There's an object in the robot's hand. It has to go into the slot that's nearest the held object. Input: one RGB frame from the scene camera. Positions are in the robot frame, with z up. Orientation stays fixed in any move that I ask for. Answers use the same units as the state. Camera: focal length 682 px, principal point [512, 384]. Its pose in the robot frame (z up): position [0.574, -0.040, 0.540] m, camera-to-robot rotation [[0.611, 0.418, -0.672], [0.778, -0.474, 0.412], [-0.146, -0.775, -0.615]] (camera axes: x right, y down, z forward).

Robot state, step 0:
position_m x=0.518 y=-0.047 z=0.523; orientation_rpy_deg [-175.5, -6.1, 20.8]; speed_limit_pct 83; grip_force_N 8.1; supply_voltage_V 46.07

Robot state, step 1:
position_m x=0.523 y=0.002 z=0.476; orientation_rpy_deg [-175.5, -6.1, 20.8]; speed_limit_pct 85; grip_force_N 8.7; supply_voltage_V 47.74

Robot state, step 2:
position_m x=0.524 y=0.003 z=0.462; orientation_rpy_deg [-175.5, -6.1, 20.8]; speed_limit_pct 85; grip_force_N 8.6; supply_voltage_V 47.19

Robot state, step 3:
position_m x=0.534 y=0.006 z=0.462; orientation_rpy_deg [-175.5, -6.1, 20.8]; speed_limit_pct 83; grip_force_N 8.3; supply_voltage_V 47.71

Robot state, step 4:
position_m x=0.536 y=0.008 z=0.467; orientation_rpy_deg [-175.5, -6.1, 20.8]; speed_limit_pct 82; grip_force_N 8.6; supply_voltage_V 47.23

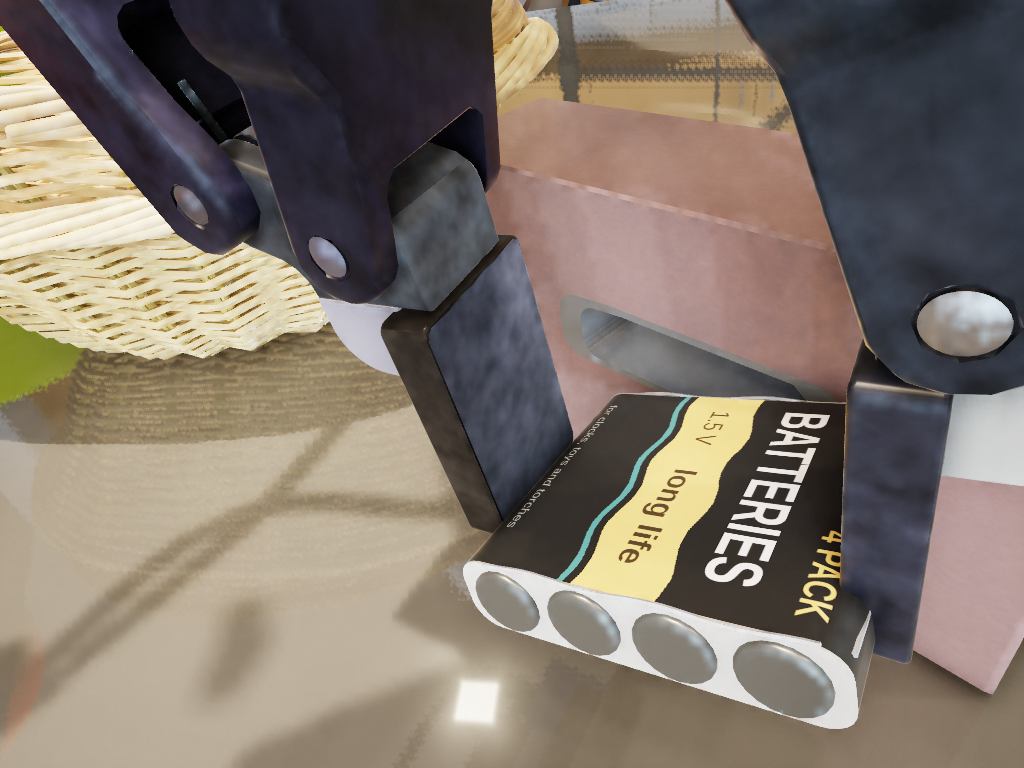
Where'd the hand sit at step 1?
x=0.523 y=0.002 z=0.476

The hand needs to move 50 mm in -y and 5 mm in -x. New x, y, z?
x=0.531 y=-0.042 z=0.467

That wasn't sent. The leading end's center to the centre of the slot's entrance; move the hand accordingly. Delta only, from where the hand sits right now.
x=-0.018 y=0.006 z=-0.002
